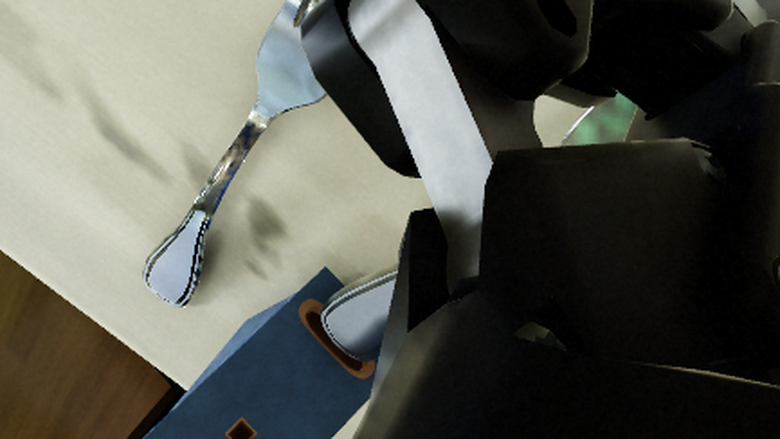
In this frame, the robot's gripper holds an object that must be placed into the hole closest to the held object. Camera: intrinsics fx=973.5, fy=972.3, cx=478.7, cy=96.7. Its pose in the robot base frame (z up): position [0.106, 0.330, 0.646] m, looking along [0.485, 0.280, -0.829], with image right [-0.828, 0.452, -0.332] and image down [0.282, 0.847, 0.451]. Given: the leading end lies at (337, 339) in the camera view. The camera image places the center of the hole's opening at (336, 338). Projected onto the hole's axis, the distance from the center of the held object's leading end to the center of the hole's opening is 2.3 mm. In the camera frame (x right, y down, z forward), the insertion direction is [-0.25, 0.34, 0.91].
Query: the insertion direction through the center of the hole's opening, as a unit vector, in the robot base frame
[0.74, 0.43, -0.52]
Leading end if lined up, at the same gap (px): (337, 337)
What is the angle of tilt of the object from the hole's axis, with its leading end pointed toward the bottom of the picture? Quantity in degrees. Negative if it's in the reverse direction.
12.0
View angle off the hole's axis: 9.0 degrees
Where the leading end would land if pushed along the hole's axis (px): (336, 340)
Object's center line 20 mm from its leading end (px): (367, 319)
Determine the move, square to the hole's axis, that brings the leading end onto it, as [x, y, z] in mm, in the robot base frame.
[-0.1, -0.5, -0.5]
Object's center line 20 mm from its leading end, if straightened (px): (345, 332)
